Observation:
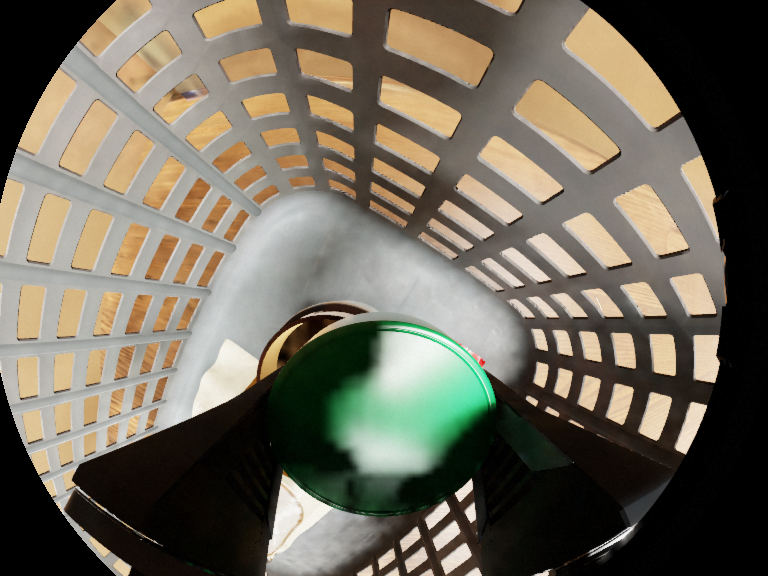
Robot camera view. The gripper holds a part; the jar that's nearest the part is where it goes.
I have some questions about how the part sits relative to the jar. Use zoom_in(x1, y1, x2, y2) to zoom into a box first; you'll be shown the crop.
zoom_in(170, 190, 530, 550)
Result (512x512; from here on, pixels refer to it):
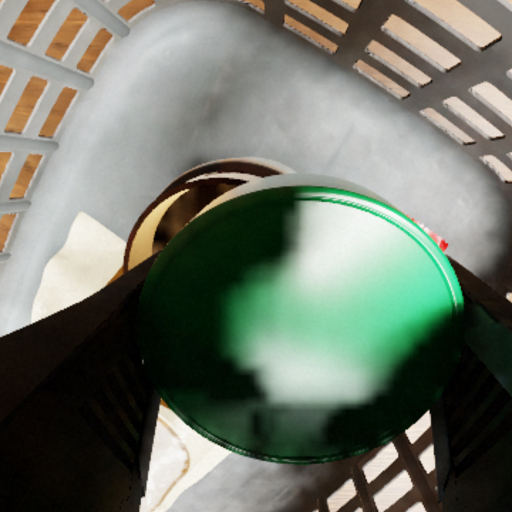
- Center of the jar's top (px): (224, 286)
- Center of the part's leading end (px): (300, 311)
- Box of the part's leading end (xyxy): [165, 173, 434, 414]
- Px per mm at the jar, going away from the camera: 3.4
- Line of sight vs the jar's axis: 23°
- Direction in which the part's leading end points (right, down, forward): [-0.03, 0.00, 1.00]
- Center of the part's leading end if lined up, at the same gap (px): (217, 301)
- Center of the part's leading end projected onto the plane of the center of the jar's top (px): (299, 295)
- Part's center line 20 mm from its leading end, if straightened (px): (302, 352)
